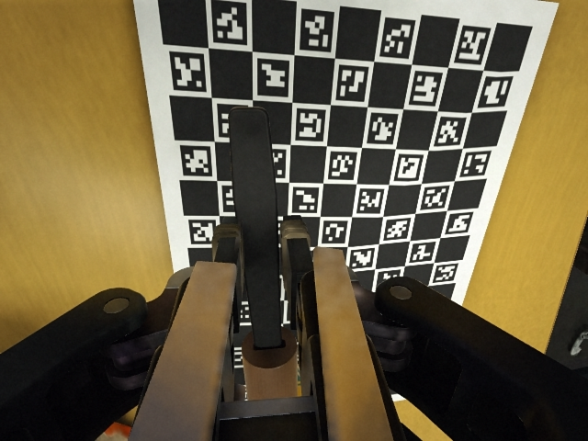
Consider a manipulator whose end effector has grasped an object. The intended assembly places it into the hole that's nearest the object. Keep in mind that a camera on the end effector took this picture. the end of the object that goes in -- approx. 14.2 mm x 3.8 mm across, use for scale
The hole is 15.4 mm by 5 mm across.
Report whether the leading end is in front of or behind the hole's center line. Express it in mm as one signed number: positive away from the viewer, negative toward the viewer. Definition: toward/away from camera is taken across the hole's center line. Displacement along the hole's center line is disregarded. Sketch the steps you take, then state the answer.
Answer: Leading end at (268,344), hole at (269,344)
Gap along the axis ≈ 3.1 mm
Pushed straight in, it lands at (268,349)
Its miss has a component of 4.7 px toward the viewer
Scale that way ≈ 1.71 px/mm
Offset = 4.7 / 1.71 = 2.7 mm
Final answer: -2.7
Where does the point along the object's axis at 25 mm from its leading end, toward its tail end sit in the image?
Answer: (265,302)
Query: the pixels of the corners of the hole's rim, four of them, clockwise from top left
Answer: (253,342), (285,339), (286,347), (253,350)
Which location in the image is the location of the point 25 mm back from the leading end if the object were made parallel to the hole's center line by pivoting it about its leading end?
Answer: (265,303)
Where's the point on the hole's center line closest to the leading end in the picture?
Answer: (269,340)
